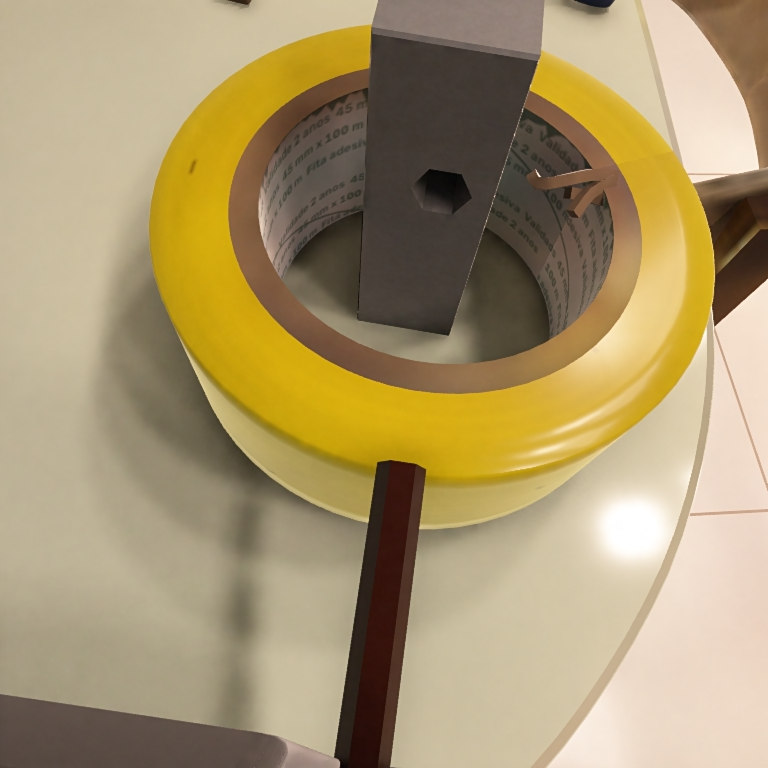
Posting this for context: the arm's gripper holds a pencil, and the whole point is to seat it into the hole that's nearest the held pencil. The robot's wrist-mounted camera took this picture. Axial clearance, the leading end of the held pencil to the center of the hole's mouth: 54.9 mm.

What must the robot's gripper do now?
Swing the pencil's rear end 8° closer to the camera, pivoting on its leading end. Then guide it straight in.

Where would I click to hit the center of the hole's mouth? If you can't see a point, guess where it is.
(441,192)

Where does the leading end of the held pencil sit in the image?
(401,464)

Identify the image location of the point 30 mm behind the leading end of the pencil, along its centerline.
(373,678)

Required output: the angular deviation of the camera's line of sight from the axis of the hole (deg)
47°

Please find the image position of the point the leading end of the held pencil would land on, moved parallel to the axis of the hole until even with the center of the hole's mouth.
(442,193)
